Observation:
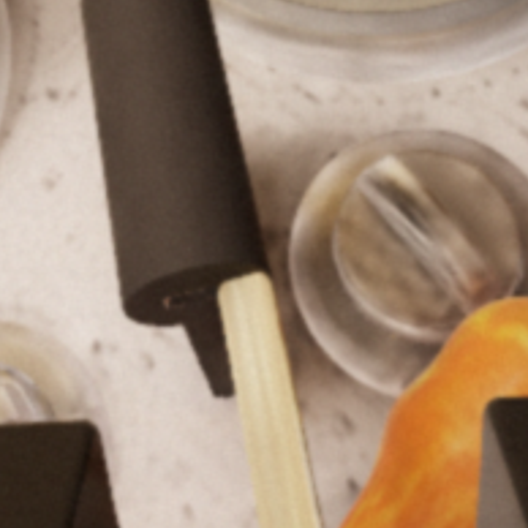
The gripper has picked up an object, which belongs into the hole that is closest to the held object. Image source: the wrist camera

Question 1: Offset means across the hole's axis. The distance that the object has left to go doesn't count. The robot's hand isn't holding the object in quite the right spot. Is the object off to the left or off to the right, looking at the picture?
It's off to the right.
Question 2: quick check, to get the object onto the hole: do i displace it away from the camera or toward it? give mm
away from the camera, 3.7 mm
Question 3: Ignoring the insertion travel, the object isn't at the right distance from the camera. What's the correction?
Move it farther from the camera.
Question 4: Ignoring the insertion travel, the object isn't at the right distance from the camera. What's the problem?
It's too close to the camera.
